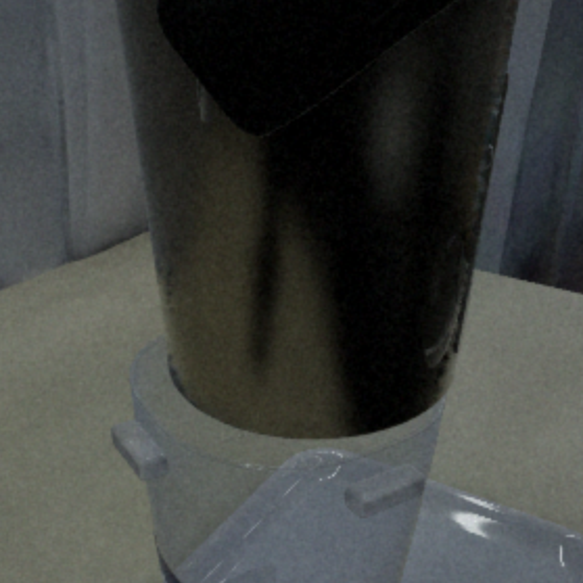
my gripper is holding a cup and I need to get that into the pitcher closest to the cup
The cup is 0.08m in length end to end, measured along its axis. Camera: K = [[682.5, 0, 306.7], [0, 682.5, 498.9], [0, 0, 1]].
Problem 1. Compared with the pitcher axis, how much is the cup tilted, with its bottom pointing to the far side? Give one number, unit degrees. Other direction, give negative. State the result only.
3
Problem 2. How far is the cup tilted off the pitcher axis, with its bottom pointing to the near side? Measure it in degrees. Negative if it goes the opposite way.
-3
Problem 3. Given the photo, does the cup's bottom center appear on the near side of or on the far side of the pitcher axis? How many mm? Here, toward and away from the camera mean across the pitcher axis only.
2.4 mm to the near side
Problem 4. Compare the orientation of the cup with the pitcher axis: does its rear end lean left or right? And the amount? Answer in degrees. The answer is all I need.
3 degrees left
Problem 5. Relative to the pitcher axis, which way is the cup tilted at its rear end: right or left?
Left
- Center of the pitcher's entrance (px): (286, 374)
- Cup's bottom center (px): (312, 357)
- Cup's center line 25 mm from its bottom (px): (313, 257)
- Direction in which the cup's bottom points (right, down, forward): [-0.01, 0.75, 0.66]
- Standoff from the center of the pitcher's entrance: 6.4 mm
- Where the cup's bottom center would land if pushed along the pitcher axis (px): (310, 380)
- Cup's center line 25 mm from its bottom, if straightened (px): (318, 255)
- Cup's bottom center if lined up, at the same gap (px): (287, 351)
